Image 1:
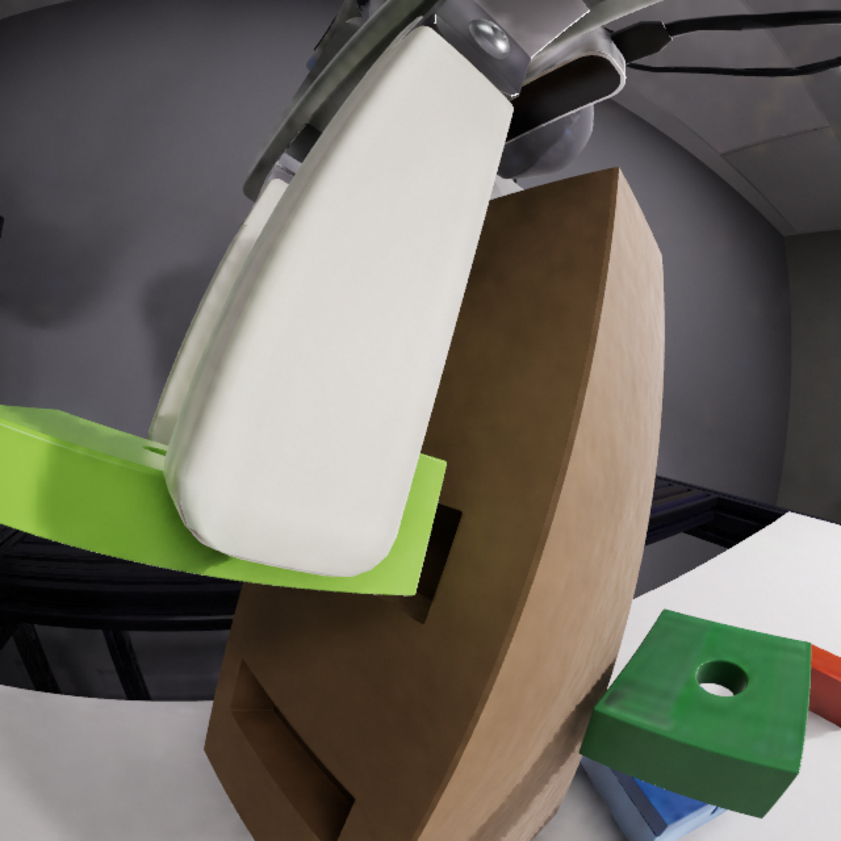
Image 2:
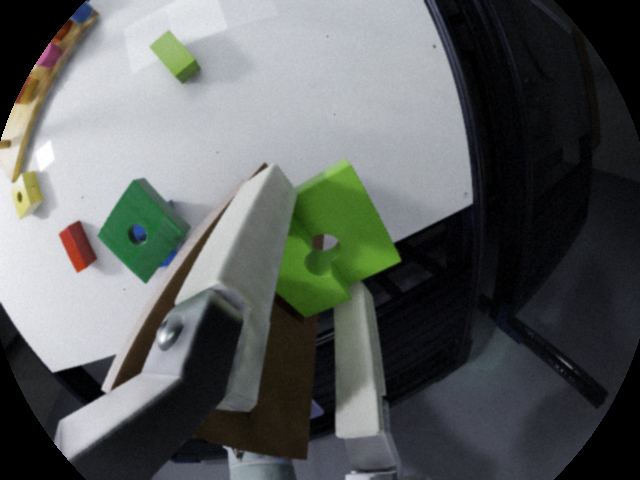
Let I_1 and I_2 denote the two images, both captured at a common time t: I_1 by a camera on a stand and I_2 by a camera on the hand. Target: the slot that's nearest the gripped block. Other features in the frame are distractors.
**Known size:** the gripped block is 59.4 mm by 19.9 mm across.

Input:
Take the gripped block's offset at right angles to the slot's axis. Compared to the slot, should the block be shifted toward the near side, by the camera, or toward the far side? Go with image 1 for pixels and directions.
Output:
Toward the far side, 9 mm.
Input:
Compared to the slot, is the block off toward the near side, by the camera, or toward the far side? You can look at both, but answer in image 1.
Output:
Toward the near side, 9 mm.
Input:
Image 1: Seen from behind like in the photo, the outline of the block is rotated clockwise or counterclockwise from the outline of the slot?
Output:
counterclockwise
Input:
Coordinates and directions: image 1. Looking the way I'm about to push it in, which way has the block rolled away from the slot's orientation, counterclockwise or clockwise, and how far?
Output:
Counterclockwise, 3°.
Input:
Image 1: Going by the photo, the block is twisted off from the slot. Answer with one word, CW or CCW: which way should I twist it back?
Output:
CW
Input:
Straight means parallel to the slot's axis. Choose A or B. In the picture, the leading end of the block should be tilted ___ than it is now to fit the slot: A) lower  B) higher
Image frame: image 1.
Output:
A
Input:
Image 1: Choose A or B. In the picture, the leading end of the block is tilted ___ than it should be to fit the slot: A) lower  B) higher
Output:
B
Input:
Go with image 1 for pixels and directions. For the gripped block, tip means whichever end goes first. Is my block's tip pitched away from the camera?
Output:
No.
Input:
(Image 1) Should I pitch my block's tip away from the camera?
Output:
Yes.
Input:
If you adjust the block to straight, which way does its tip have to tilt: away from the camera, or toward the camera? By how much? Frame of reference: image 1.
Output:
Away from the camera, 5 degrees
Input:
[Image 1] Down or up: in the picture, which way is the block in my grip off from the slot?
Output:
up
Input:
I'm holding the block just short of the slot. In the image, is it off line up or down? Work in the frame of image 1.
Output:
up
